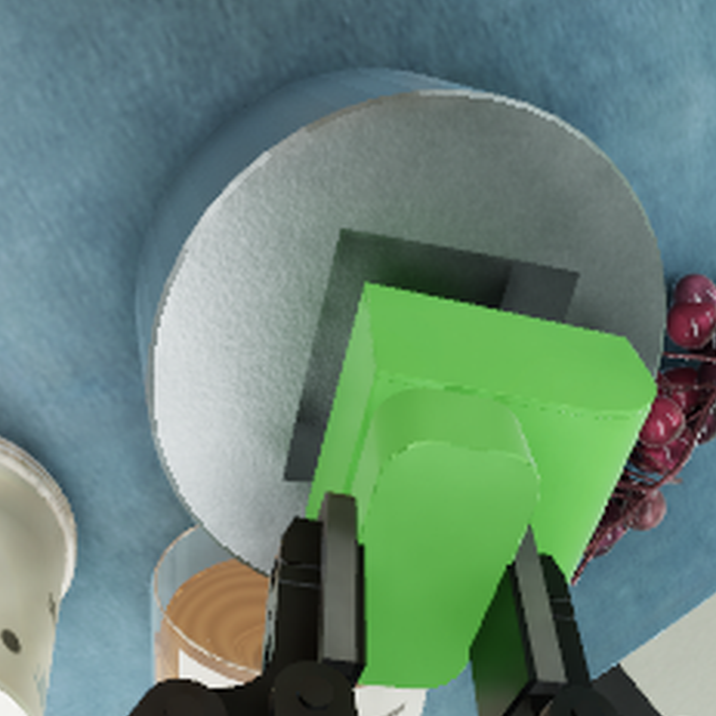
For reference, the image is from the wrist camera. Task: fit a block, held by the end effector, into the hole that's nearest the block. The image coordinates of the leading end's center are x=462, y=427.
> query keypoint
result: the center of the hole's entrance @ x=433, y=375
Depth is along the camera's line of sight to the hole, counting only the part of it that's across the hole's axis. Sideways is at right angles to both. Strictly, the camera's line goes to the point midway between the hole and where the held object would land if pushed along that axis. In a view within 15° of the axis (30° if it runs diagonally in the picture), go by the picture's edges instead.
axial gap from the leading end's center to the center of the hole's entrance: 13 mm
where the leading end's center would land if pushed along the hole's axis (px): x=442, y=404
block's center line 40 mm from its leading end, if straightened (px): x=541, y=519

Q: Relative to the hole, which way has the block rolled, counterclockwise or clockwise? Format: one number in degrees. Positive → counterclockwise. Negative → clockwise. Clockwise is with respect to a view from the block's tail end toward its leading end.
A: 1

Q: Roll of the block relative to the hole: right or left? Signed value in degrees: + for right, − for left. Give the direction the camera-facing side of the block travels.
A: -1

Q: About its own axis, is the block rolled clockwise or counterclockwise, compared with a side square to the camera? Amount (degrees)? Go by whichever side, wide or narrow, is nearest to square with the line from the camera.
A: clockwise, 30 deg

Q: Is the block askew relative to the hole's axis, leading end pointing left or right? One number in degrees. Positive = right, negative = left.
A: 14

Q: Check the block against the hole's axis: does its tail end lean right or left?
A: left

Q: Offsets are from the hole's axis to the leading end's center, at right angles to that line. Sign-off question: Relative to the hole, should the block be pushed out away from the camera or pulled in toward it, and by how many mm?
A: In toward the camera, 8 mm

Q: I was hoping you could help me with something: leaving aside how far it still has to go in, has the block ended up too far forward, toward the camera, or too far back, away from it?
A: back
